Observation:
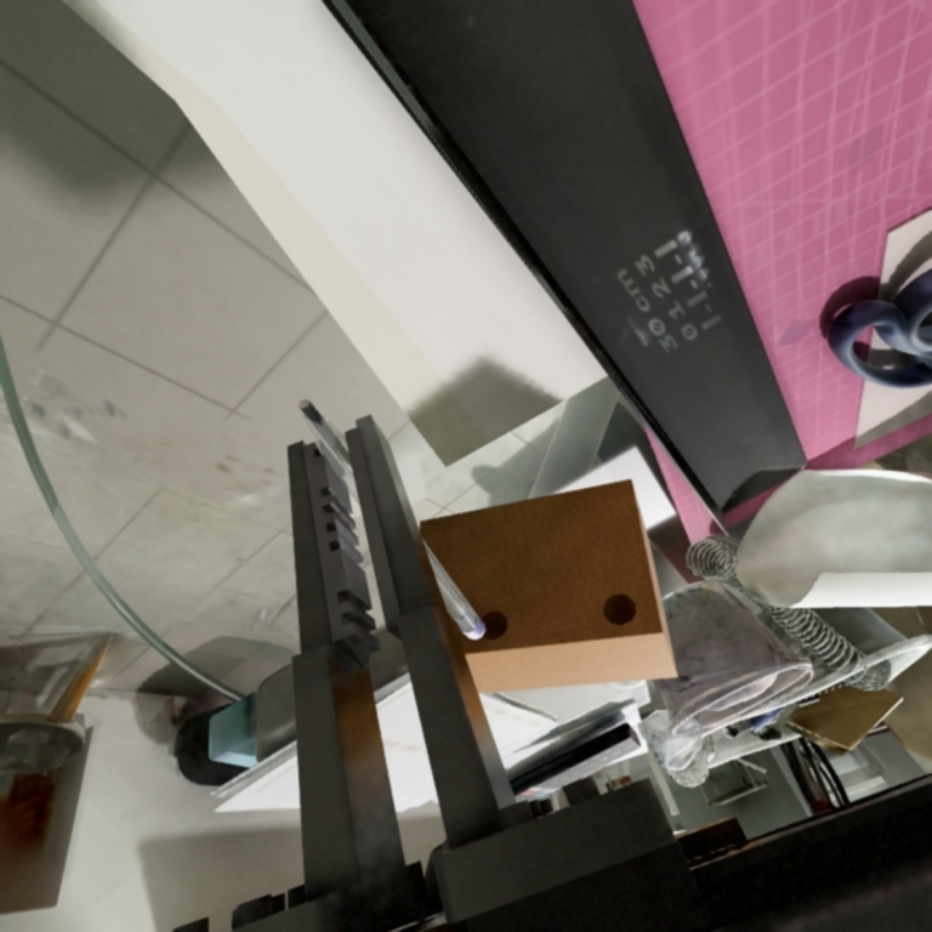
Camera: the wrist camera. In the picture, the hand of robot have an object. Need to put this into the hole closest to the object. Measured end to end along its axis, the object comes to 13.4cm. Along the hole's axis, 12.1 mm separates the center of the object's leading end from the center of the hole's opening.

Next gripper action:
Tilt the object's tail end 8 deg left, pivoting on its leading end. Shift the object 3.2 mm right and 5.1 mm up in the image. Then guide it straight in.
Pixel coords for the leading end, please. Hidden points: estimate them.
(475, 629)
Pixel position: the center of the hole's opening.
(493, 625)
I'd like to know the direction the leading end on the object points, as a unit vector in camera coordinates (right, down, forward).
[0.26, 0.55, 0.79]
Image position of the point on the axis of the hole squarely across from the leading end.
(482, 615)
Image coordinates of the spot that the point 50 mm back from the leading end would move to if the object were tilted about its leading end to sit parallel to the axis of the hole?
(416, 579)
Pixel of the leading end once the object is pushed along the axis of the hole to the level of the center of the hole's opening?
(486, 638)
